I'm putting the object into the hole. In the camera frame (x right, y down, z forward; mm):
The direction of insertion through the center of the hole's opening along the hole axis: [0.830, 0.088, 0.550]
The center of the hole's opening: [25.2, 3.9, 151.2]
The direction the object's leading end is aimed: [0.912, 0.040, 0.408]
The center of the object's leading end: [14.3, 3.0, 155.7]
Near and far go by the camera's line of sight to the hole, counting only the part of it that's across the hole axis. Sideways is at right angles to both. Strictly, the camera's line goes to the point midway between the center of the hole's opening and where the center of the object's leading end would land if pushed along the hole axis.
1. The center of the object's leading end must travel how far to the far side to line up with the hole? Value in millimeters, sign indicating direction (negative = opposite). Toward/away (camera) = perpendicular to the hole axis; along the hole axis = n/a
-9.8

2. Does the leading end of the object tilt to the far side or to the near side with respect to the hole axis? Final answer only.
Near side

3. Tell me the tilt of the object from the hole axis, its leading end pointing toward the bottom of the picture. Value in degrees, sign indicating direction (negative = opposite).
-3
